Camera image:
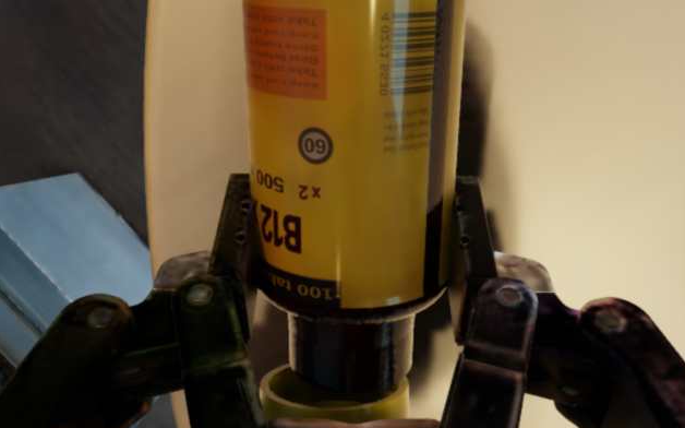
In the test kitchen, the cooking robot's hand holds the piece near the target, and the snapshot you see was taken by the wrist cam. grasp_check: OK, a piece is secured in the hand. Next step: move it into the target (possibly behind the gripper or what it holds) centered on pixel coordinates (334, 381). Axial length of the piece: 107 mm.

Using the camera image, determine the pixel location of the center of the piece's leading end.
[350, 357]

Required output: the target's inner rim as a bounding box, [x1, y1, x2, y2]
[268, 360, 399, 407]

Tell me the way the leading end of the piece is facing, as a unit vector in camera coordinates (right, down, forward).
[-0.01, 0.93, 0.36]

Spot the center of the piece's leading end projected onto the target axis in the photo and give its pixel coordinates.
[334, 356]

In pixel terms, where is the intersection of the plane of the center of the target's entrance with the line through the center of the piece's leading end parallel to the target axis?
[350, 382]

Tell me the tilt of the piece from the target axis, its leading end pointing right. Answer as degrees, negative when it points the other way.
-1

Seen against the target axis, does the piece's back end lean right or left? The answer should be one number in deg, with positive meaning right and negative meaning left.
+1

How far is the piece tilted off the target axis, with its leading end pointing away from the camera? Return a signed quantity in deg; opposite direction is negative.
+13

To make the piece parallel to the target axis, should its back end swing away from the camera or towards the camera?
away

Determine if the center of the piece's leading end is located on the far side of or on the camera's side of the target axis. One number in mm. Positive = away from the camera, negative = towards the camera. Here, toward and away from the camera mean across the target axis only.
-0.8

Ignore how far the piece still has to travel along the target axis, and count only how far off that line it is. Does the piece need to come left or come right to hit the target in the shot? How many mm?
Left, 4.4 mm

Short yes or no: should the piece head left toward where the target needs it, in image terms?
Yes
